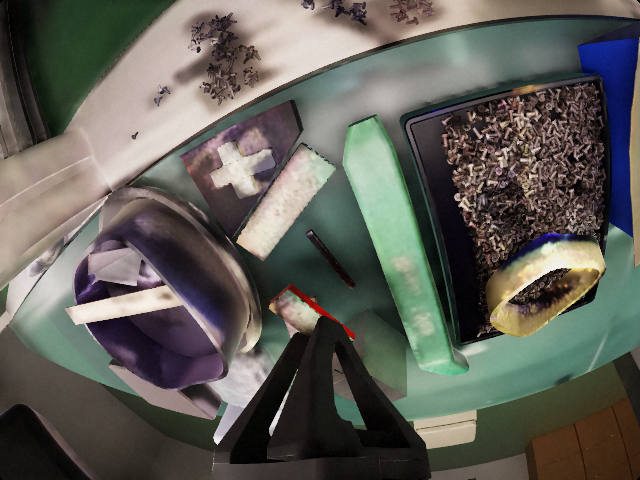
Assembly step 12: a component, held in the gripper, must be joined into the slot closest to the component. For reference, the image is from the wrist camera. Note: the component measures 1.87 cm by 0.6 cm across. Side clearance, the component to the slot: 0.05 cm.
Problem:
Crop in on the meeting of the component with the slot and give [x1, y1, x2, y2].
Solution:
[230, 220, 410, 400]
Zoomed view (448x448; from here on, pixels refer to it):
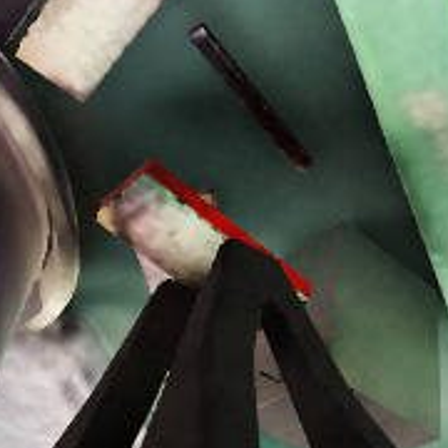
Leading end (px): (282, 310)
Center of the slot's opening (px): (285, 369)
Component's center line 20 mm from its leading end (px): (217, 263)
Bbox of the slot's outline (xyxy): [254, 343, 316, 394]
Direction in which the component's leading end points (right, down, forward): [0.73, 0.65, 0.21]
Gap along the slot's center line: 11 mm
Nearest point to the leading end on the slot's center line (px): (251, 349)
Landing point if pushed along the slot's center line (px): (314, 332)

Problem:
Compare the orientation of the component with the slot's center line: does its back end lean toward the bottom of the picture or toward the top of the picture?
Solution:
Up

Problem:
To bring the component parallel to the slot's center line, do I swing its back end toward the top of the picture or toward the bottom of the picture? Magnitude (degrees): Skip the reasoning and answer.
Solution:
2 deg down
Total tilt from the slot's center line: 2 deg
